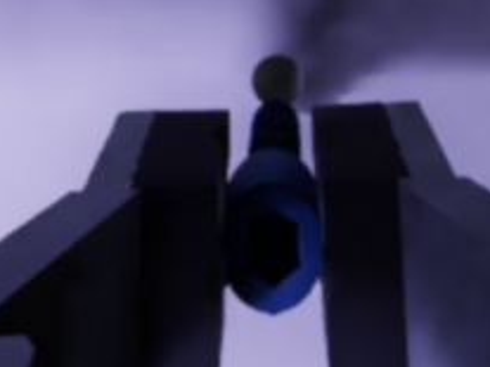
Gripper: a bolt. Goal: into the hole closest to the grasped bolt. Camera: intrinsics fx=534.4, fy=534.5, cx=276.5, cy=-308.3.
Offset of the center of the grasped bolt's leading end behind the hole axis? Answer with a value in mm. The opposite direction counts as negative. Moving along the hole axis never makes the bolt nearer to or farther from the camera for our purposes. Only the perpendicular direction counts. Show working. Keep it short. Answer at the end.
Leading end at (275,126), hole at (277,81)
Gap along the axis ≈ 5.7 mm
Pushed straight in, it lands at (276,101)
Its miss has a component of 19.4 px away from the viewer
Scale that way ≈ 5.79 px/mm
Offset = 19.4 / 5.79 = 3.4 mm
Final answer: 3.4

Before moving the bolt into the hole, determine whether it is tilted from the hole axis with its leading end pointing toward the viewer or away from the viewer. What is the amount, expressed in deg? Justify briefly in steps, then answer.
If it were straight, the bolt would be seen about 37° from end-on
It's seen about 23° from end-on
Its tail end leans 37 - 23 = 14° toward the viewer, so its leading end points away from the viewer
Final answer: 14° away
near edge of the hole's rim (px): (278,55)
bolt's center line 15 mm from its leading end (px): (273,180)
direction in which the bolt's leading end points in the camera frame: [0.01, 0.28, 0.96]
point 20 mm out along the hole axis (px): (273,181)
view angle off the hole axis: 34°
